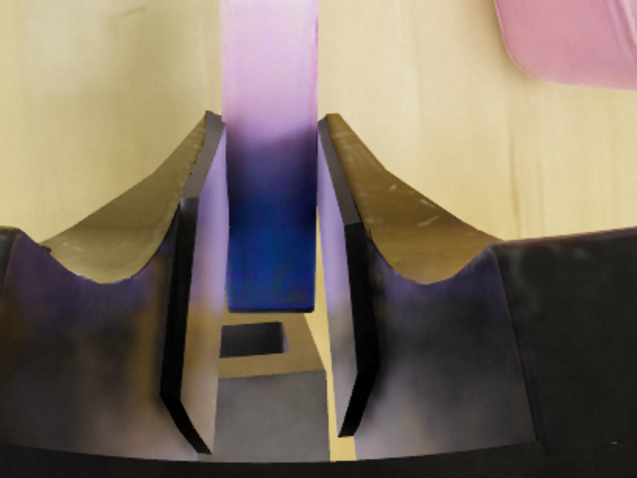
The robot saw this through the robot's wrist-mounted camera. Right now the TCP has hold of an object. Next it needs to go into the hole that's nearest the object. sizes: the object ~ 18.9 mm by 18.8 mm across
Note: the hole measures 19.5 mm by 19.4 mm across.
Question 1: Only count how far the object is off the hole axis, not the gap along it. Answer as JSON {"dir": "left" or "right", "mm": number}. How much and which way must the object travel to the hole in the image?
{"dir": "left", "mm": 6.6}
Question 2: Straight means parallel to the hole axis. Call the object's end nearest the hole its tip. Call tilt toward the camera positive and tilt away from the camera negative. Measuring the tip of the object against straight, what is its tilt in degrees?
-8°
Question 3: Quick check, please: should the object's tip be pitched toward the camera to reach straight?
Yes
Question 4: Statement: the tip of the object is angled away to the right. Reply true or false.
false
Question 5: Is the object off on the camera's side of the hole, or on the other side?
the camera's side
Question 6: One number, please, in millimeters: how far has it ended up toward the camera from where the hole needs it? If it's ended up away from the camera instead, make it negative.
+7.1 mm
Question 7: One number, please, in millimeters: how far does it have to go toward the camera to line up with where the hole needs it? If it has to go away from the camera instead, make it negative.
-7.1 mm
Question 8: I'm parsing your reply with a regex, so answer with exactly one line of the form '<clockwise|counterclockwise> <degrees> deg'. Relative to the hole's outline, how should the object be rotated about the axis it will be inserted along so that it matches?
counterclockwise 5 deg
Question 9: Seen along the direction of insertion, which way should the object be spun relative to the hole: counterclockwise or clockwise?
It should be spun counterclockwise.
